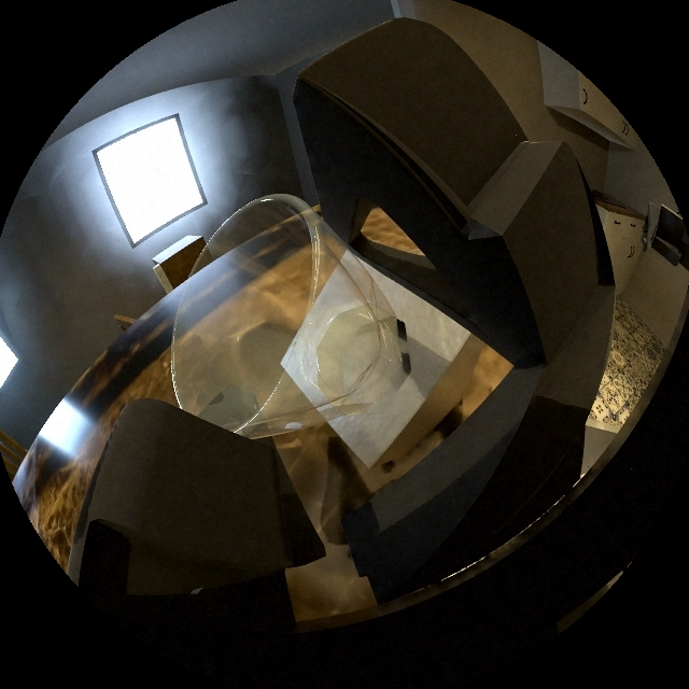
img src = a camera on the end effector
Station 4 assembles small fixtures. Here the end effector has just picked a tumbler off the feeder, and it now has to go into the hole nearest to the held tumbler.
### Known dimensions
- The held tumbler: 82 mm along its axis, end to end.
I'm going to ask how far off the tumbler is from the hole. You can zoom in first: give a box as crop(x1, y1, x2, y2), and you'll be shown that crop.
crop(140, 160, 530, 550)
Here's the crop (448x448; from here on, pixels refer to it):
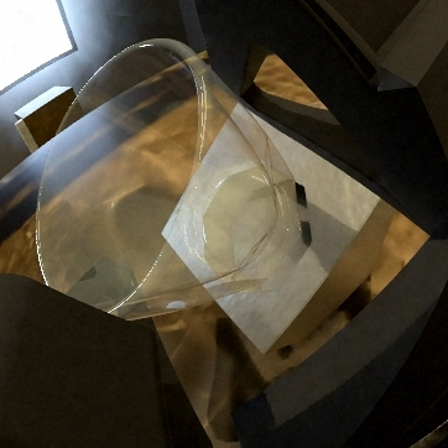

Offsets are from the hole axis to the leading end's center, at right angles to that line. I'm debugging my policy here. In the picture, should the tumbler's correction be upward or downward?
Downward

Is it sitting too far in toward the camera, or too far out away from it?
Too far in toward the camera

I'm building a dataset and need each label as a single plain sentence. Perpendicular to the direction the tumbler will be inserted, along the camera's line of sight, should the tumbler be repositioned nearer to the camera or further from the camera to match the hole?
It should be repositioned further from the camera.

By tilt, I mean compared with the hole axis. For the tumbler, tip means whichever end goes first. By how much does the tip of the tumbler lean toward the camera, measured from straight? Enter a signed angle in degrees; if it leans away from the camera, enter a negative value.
-6°

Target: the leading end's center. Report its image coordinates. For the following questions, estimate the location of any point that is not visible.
(241, 219)

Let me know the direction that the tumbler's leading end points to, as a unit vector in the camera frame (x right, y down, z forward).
[0.51, 0.19, 0.84]

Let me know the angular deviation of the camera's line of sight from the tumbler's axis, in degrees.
31

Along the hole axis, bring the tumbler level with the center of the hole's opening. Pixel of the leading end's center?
(260, 225)

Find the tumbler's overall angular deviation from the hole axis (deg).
6
